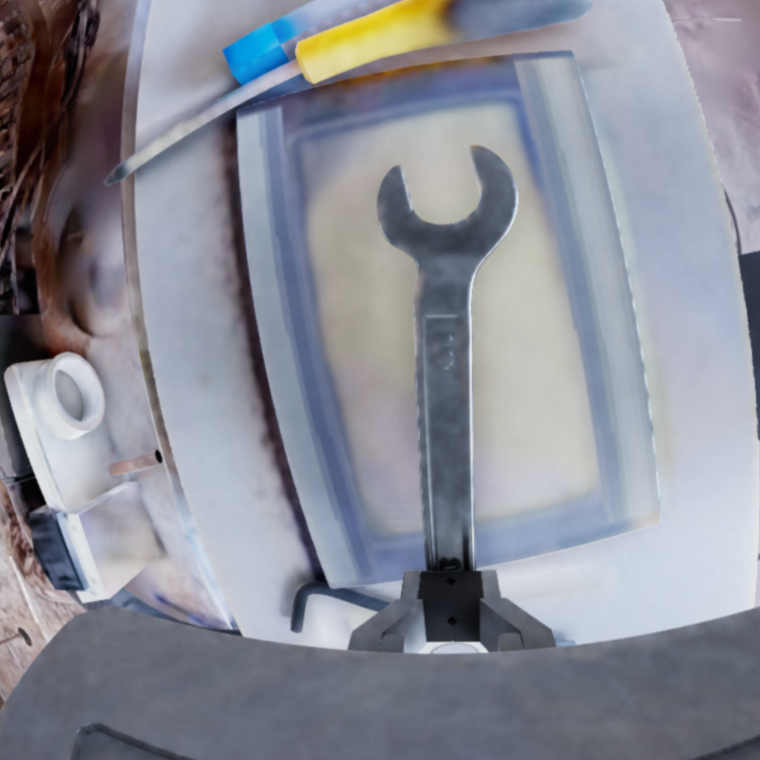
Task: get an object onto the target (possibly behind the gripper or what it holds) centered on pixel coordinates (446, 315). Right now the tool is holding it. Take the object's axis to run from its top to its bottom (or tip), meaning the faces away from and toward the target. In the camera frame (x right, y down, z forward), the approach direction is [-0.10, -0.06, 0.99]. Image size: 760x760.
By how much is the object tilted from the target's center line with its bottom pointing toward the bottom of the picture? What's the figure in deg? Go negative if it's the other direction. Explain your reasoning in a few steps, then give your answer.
Bottom at [450, 457]
10 mm back along its center line: [449, 470]
If it were straight, that would be at [450, 467]
The difference has a component of 2.3 px toward the bottom of the picture
At about 3.38 px/mm, that's 2.3 / 3.38 = 0.7 mm
Its top leans asin(0.7 / 10) = 4° that way, so its bottom points toward the top of the picture
=> -4

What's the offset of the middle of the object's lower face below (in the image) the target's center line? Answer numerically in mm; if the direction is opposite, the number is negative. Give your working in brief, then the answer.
Bottom at [450, 457], target at [446, 315]
Gap along the axis ≈ 28.1 mm
Pushed straight on, it lands at [449, 435]
Its miss has a component of 120.0 px toward the bottom of the picture
Scale that way ≈ 2.82 px/mm
Offset = 120.0 / 2.82 = 42.6 mm
=> 42.6
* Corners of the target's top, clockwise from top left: [233, 108], [575, 47], [663, 523], [330, 594]
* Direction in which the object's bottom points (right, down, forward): [-0.08, -0.13, 0.99]
